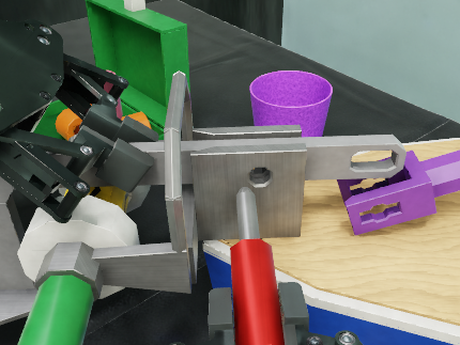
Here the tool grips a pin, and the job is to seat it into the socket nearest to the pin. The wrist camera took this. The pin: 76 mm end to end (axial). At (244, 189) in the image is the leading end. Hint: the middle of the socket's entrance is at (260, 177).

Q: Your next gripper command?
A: Swing the pin's rear end 8° closer to the camera, pivoting on its leading end. Move the pin 7 mm right and 3 mm closer to the camera. Then guide it straight in.

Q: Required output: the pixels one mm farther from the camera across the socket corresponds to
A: 1.8

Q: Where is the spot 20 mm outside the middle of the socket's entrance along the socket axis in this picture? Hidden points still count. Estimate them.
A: (263, 206)

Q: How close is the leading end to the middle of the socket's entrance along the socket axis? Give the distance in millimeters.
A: 5 mm

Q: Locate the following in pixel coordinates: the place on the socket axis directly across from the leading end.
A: (261, 183)

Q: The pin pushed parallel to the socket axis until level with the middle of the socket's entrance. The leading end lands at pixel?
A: (244, 183)

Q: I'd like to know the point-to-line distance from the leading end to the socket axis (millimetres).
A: 8 mm
